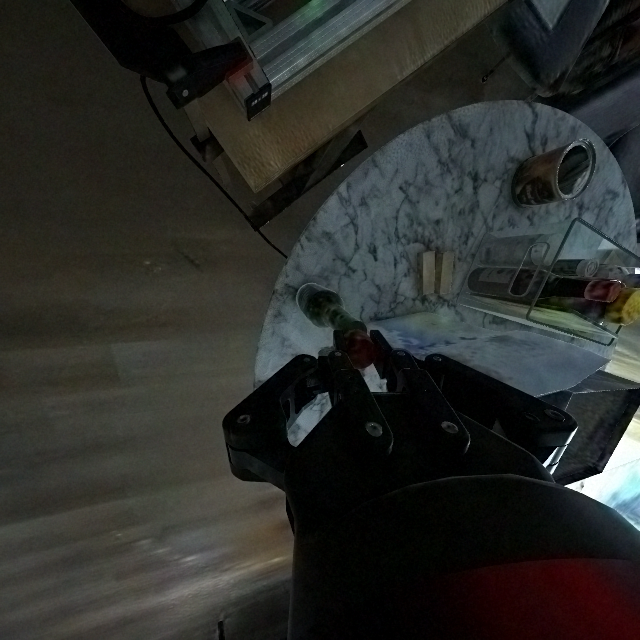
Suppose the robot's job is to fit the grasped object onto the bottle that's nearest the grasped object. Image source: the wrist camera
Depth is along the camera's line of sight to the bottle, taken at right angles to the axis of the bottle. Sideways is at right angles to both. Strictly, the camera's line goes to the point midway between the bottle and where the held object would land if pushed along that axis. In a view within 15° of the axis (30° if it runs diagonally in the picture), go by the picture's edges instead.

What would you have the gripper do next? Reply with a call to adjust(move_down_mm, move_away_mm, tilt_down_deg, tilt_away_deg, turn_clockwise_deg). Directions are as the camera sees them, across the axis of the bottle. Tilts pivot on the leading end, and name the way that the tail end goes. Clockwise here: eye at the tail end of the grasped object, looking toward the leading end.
adjust(-7.0, 0.7, -12, 8, 0)
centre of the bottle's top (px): (355, 332)
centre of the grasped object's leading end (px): (355, 343)
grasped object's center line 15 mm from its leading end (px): (358, 352)
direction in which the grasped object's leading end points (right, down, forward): [-0.02, -0.34, 0.94]
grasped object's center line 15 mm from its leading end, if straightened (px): (363, 351)
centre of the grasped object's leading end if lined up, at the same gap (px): (361, 337)
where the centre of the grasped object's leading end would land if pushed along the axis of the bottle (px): (349, 338)
